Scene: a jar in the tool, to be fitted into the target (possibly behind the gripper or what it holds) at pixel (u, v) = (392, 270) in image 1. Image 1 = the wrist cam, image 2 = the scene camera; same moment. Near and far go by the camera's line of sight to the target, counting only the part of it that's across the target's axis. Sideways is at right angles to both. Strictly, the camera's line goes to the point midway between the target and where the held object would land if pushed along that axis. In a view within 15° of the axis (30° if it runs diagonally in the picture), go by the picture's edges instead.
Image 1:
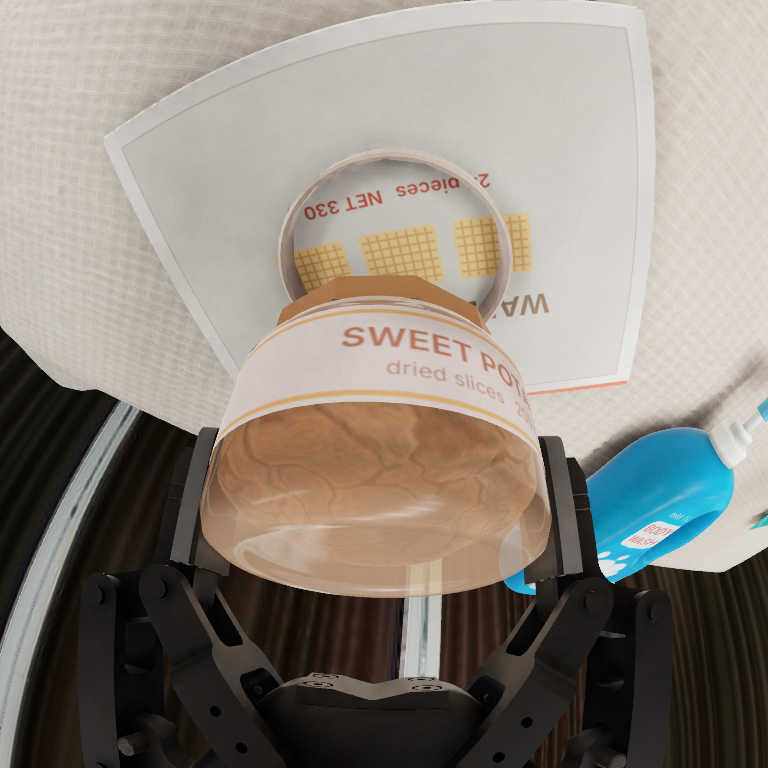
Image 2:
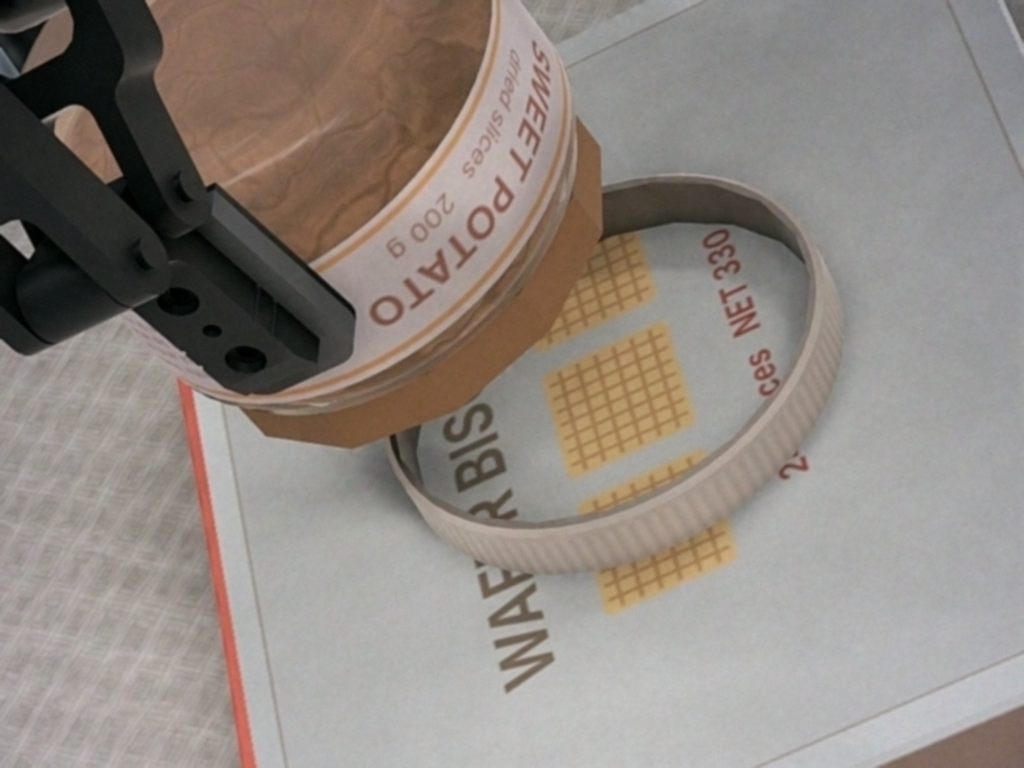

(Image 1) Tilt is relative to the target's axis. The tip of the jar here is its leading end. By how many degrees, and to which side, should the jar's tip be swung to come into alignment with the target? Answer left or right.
4 degrees, right
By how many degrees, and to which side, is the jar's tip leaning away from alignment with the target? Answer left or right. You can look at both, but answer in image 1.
4 degrees, left
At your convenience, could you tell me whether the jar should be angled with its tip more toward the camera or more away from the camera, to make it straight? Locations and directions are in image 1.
Away
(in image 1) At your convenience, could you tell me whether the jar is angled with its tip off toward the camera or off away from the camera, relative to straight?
Toward
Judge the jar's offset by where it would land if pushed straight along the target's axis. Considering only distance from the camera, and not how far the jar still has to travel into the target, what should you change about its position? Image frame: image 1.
Move it closer to the camera
